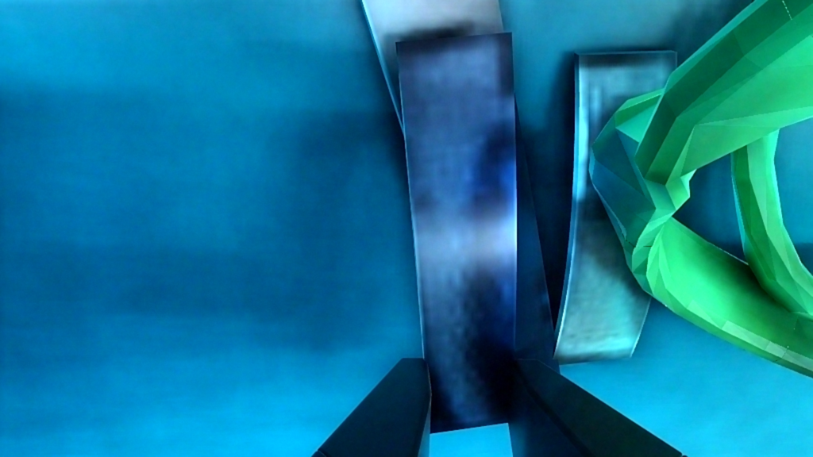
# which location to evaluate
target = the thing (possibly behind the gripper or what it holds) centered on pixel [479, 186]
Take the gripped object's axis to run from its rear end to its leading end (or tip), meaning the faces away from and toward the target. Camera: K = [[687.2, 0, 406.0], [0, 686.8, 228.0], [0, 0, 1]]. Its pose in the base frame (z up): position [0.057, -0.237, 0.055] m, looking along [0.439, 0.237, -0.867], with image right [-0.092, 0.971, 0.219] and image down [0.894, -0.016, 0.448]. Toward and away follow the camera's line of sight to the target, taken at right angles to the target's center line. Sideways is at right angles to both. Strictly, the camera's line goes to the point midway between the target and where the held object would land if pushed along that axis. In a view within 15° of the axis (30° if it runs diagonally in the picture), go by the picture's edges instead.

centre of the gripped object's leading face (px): (462, 244)
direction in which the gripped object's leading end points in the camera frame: [-0.11, -0.26, 0.96]
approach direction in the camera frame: [-0.22, -0.45, 0.87]
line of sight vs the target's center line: 30°
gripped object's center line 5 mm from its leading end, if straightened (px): (472, 260)
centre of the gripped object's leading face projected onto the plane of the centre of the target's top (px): (445, 217)

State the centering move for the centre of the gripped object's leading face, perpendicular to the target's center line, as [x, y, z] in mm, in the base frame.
[-5.3, 5.0, 0.0]

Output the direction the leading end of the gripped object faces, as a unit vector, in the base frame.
[0.20, 0.12, -0.97]

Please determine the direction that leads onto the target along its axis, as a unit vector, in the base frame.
[0.00, 0.00, -1.00]

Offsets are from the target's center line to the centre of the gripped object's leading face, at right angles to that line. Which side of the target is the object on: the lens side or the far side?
the far side

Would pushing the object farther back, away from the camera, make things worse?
Yes

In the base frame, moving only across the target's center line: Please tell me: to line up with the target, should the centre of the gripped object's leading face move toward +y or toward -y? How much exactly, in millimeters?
+y, 5.0 mm

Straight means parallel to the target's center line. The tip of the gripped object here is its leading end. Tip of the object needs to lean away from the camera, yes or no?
No

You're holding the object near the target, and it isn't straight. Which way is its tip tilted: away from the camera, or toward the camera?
away

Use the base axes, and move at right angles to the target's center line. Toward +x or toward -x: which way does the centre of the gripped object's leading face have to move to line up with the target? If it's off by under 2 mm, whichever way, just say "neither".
-x
